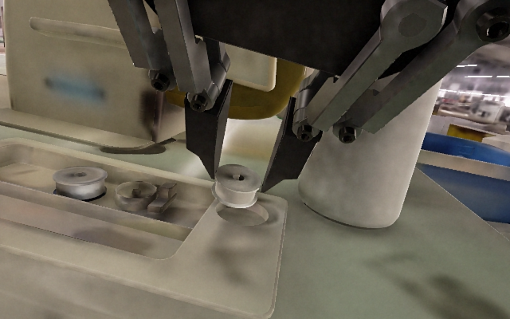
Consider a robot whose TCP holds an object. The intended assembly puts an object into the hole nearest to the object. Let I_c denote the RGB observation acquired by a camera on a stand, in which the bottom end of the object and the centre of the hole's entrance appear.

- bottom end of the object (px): [234, 192]
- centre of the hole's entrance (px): [242, 211]
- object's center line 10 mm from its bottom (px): [238, 178]
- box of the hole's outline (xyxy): [215, 198, 268, 225]
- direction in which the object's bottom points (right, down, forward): [-0.24, 0.84, 0.48]
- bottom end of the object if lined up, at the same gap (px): [243, 204]
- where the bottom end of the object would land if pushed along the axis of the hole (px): [233, 199]
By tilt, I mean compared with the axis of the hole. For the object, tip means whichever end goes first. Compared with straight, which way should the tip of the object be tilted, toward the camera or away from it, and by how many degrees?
Toward the camera, 12°
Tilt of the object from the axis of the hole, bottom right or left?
left
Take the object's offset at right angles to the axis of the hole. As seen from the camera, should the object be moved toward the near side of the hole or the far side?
near
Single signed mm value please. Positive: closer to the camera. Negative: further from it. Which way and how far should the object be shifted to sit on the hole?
12.1
